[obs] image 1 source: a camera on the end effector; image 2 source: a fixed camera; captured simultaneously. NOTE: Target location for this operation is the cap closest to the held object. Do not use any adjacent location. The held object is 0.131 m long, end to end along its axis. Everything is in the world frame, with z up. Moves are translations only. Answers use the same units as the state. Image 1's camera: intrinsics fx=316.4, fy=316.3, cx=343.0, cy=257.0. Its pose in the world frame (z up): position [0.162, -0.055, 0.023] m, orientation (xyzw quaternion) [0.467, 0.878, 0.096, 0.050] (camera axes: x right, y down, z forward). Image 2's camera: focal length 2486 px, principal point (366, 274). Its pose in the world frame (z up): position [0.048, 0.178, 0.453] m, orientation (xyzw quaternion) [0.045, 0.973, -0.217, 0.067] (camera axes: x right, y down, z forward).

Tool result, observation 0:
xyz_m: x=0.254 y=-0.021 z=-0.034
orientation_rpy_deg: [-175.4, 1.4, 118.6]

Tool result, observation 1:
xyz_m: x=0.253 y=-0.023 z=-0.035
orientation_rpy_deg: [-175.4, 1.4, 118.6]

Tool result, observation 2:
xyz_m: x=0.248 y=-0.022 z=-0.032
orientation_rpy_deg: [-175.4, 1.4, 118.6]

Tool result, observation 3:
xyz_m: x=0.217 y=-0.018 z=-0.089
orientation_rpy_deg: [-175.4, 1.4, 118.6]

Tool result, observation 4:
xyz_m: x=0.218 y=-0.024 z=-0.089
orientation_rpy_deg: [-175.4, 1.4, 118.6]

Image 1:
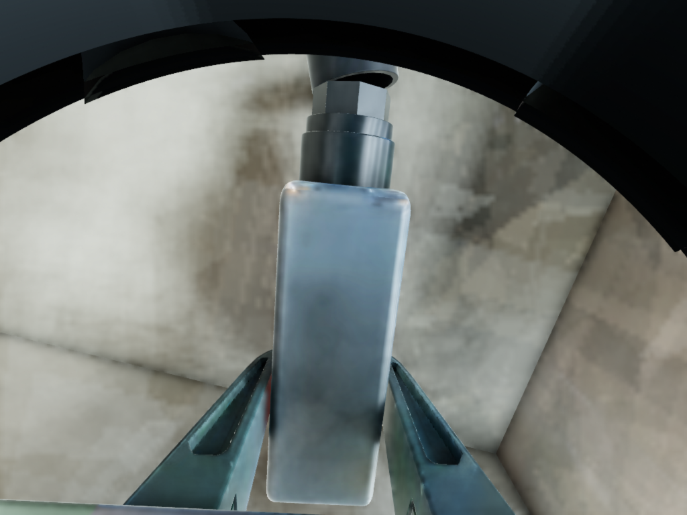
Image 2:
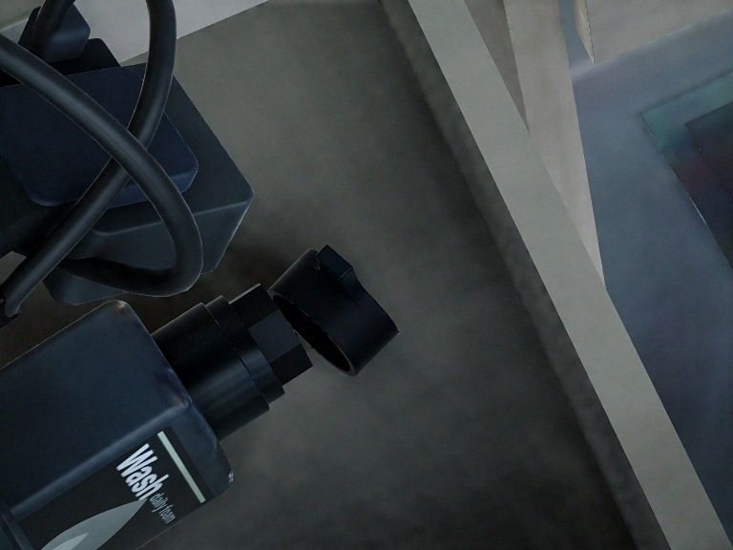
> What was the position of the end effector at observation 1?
x=0.253 y=-0.023 z=-0.035
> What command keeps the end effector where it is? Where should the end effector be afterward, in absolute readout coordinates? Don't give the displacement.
x=0.218 y=-0.024 z=-0.089
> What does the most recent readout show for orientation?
[-175.4, 1.4, 118.6]
